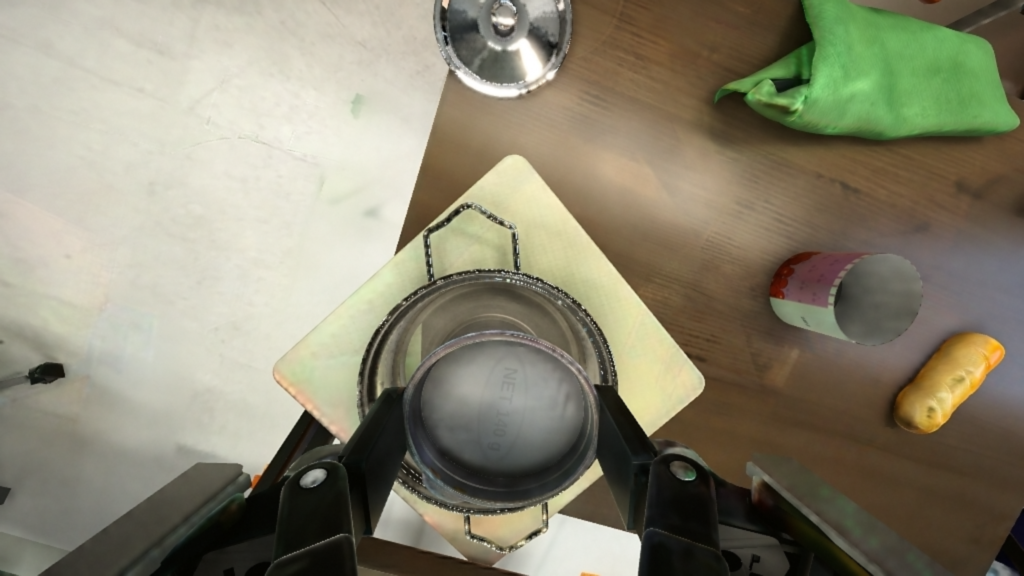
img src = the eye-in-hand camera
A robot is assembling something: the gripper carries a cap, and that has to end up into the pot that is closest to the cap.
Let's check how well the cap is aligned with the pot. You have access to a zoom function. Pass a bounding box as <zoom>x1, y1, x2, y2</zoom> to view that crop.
<zoom>270, 86, 760, 576</zoom>
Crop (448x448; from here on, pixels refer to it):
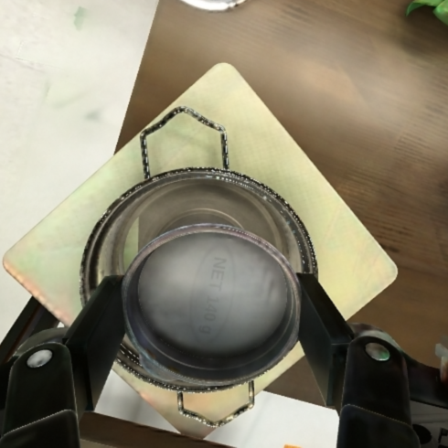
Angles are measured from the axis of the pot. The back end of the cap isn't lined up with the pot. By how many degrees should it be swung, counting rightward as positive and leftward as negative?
+5°
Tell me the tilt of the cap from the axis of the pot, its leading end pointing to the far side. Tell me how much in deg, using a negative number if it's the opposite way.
-7
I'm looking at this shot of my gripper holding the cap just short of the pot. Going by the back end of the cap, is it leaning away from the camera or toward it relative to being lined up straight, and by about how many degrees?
Away from the camera, 7°
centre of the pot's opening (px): (201, 285)
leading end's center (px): (212, 296)
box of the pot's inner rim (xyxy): [83, 172, 313, 389]
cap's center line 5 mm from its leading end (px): (211, 304)
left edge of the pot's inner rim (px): (83, 289)
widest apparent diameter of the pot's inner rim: 231 px
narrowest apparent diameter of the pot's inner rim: 217 px
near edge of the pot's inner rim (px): (199, 170)
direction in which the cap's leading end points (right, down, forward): [0.04, -0.25, 0.97]
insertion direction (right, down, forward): [-0.05, -0.13, 0.99]
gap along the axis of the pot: 10.0 mm
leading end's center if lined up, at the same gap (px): (200, 297)
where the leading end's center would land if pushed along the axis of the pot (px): (211, 284)
